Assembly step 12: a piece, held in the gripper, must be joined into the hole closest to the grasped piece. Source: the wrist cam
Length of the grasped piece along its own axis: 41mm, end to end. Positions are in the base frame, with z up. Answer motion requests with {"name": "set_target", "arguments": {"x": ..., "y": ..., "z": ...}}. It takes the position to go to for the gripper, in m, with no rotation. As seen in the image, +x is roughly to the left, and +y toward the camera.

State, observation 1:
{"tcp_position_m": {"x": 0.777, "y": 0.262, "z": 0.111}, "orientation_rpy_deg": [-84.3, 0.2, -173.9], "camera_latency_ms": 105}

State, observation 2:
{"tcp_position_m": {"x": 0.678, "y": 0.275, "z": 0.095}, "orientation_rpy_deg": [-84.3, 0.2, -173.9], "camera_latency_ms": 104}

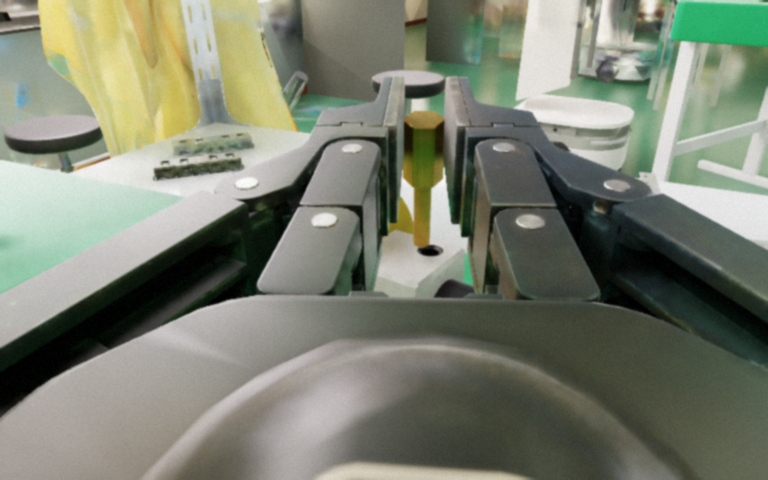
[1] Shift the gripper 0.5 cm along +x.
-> {"name": "set_target", "arguments": {"x": 0.683, "y": 0.275, "z": 0.095}}

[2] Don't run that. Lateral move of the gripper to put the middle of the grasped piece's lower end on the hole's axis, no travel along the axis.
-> {"name": "set_target", "arguments": {"x": 0.676, "y": 0.272, "z": 0.095}}

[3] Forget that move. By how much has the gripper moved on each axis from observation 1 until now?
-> {"x": -0.099, "y": 0.013, "z": -0.016}

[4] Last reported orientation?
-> [-84.3, 0.2, -173.9]
